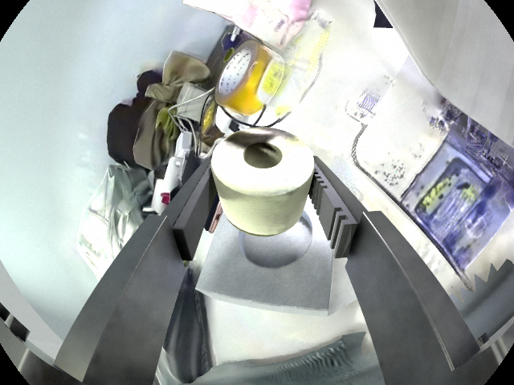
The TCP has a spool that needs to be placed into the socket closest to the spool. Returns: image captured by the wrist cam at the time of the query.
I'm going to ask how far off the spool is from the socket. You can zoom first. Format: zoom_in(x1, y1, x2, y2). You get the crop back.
zoom_in(160, 100, 360, 300)
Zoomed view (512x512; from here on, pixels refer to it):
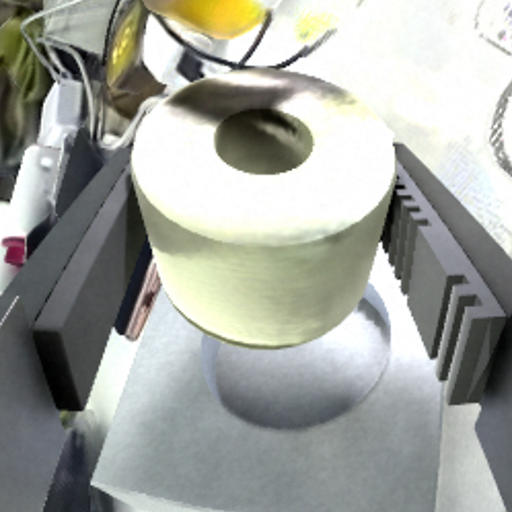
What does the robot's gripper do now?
Swing the spool's back end 13° left and 8° away from the camera, pivoting on its leading end. Shift the spool 2.6 mm toward the camera. Then slide it straight in.
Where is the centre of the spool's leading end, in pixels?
[264, 256]
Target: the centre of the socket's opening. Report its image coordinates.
[292, 336]
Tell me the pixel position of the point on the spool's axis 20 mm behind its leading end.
[264, 184]
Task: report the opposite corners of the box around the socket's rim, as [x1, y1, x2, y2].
[200, 258, 391, 430]
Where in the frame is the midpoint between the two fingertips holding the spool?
[262, 176]
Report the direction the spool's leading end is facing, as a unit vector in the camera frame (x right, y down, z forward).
[0.02, 0.63, 0.78]
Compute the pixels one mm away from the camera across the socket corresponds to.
3.6
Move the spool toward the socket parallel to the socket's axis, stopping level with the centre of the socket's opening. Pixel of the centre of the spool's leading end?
[294, 326]
